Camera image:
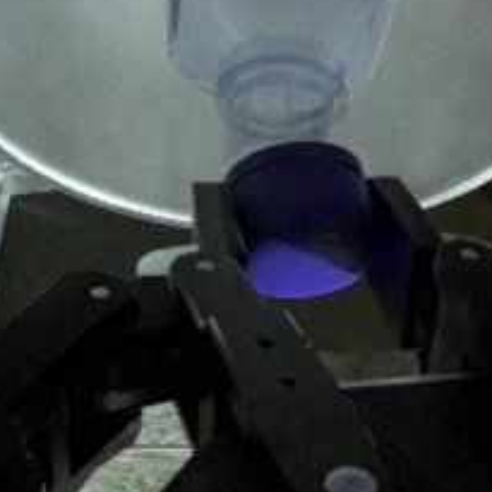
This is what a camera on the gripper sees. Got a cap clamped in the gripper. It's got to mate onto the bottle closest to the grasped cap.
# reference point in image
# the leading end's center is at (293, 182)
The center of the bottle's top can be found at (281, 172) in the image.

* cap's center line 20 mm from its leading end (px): (304, 263)
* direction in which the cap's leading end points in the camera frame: [-0.05, -0.83, 0.55]
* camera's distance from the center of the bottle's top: 17.6 cm
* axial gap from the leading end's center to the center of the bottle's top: 0.0027 m
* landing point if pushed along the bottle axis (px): (293, 172)
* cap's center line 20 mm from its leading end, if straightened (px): (292, 263)

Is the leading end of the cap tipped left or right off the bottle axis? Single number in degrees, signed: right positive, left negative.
-7

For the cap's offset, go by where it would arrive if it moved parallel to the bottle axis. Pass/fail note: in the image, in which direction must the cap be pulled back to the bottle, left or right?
Left

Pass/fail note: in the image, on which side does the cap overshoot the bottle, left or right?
Right
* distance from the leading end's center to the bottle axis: 0.0026 m
